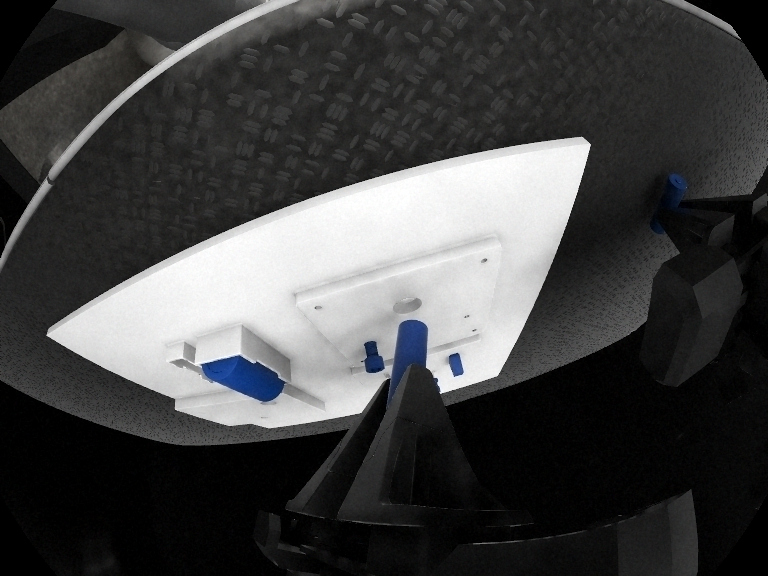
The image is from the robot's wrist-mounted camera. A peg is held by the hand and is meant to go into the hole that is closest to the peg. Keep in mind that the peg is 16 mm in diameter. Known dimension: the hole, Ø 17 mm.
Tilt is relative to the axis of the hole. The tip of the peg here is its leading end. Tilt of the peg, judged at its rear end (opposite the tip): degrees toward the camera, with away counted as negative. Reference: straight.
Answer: 17.3°

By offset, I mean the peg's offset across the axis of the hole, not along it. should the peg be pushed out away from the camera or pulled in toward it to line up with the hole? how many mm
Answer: pushed out away from the camera, 6 mm

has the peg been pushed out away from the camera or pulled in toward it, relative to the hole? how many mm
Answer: pulled in toward the camera, 6 mm

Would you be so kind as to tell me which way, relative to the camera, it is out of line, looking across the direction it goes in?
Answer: Toward the camera

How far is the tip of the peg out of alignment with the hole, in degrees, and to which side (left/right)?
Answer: 15.7 degrees, right
